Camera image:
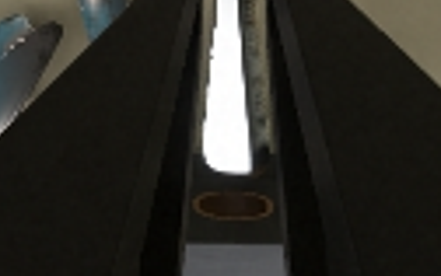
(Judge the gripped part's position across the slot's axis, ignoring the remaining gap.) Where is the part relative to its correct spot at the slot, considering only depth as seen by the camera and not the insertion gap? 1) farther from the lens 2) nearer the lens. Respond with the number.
1
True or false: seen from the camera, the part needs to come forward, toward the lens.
True
